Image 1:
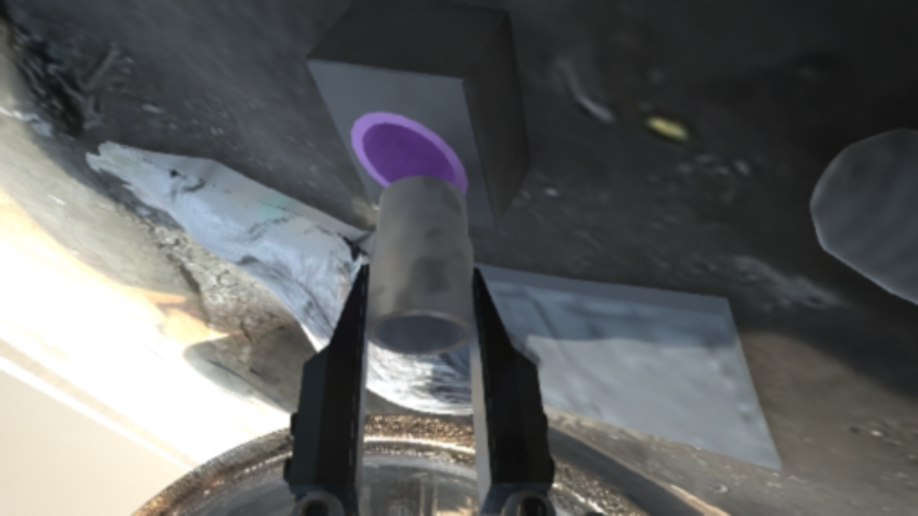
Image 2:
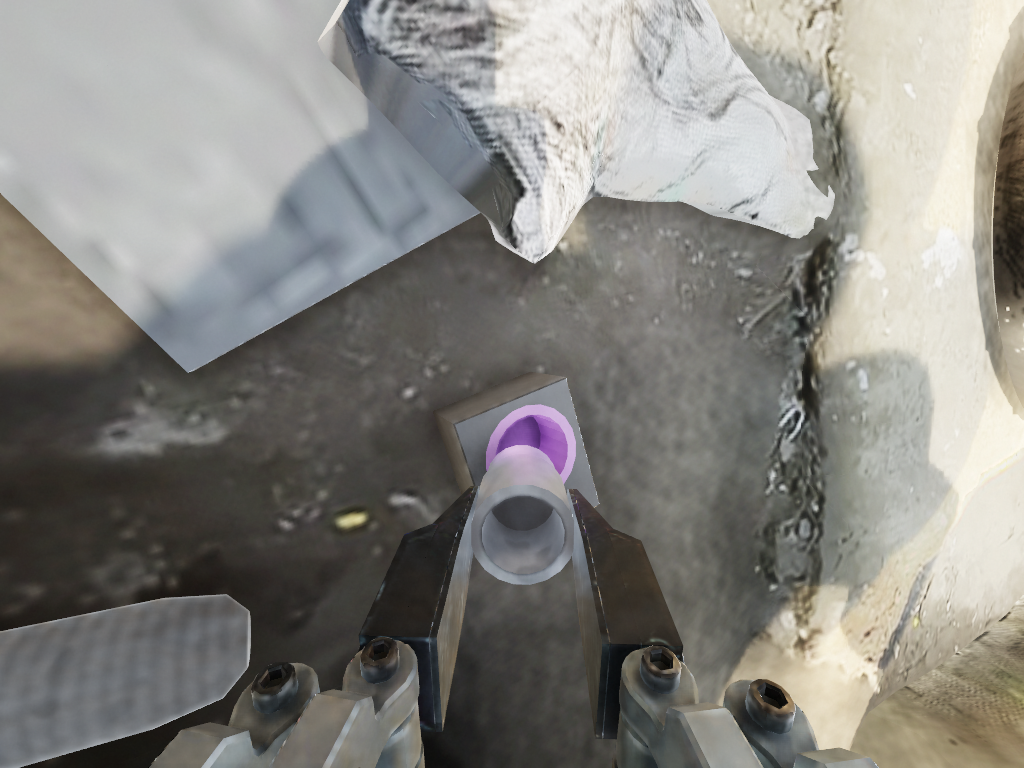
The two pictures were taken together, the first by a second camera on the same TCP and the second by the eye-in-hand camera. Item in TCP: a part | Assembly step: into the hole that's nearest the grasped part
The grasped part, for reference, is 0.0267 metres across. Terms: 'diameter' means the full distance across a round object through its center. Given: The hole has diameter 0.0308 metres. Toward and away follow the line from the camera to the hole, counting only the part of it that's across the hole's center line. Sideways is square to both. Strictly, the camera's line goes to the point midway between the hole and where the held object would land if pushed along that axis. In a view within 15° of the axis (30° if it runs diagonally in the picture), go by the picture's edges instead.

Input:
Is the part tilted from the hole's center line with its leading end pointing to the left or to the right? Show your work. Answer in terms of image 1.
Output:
Leading end at (422, 202)
30 mm back along its center line: (420, 298)
If it were straight, that would be at (370, 288)
The difference has a component of 46.9 px to the right
At about 3.92 px/mm, that's 46.9 / 3.92 = 12.0 mm
Its tail end leans asin(12.0 / 30) = 24° that way, so its leading end points to the left
=> Left

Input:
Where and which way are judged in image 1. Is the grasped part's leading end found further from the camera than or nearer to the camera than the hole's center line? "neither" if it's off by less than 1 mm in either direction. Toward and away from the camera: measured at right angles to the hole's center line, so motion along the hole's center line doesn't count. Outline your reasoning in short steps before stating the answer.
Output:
Image 1: leading end at (422, 202), hole at (408, 163)
Image 2: leading end at (521, 478), hole at (533, 454)
Let g be the gap along the axis, d the offset away from image 1's camera, and s the offset to the right in image 1
s ≈ 9.5 mm
In image 1 it looks 6.8 mm out along the axis: 0.83 g + 0.55 d - 0.02 s = 6.8
In image 2 it looks 9.0 mm across the axis (down is positive): -0.97 d + 0.23 s = 9.0
Solving: g = 13.1 mm, d = -7.0 mm
=> Nearer
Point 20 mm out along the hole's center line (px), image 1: (375, 212)
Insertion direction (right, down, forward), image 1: [0.42, -0.77, 0.48]
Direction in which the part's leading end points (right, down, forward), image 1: [-0.01, -0.85, 0.52]
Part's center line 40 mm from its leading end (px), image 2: (523, 535)
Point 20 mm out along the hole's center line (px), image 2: (560, 469)
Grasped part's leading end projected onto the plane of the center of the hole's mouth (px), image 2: (506, 468)
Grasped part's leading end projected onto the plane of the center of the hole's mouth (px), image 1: (443, 169)

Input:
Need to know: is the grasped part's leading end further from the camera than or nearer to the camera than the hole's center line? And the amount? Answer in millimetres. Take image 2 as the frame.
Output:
Nearer, 7.1 mm

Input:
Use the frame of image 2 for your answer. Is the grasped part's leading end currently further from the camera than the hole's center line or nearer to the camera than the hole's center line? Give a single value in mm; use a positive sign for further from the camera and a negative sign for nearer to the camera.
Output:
-7.1
